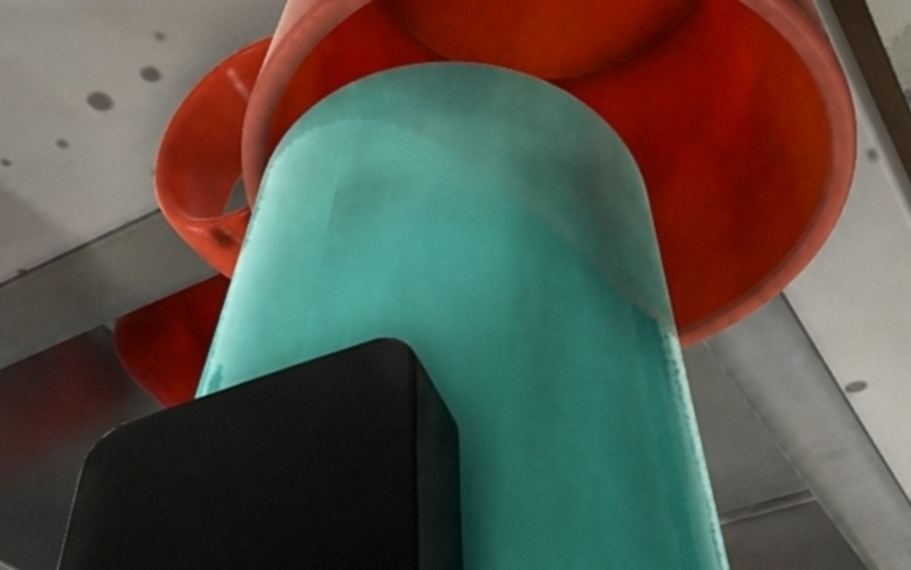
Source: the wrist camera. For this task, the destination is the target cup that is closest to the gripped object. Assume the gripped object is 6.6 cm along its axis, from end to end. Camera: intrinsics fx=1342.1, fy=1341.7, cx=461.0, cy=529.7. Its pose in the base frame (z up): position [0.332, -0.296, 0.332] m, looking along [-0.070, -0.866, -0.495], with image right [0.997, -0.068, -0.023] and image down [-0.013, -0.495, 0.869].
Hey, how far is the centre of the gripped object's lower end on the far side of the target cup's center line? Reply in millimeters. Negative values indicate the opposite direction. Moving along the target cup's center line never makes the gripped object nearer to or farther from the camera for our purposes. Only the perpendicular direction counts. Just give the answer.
-0.3
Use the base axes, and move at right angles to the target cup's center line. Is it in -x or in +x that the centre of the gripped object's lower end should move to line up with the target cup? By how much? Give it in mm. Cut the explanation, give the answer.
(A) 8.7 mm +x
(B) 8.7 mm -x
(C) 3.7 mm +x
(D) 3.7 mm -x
A
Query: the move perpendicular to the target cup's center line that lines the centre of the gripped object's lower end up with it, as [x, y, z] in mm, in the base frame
[8.7, -0.7, 0.0]
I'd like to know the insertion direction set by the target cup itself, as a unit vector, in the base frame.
[0.00, 0.00, -1.00]
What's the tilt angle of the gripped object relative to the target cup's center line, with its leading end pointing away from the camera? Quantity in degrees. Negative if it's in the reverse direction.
+6
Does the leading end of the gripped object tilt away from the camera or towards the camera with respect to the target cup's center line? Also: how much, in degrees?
6° away
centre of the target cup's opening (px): (545, 196)
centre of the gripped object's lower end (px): (453, 224)
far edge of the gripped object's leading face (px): (457, 358)
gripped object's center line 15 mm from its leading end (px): (449, 338)
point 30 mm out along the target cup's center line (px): (548, 457)
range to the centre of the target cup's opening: 13.4 cm
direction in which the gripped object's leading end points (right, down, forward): [0.02, -0.81, 0.59]
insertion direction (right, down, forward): [0.02, -0.87, 0.49]
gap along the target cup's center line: 3.8 mm
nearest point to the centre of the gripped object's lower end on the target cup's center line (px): (545, 226)
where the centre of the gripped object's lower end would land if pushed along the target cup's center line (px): (454, 194)
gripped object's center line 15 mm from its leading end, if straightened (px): (449, 350)
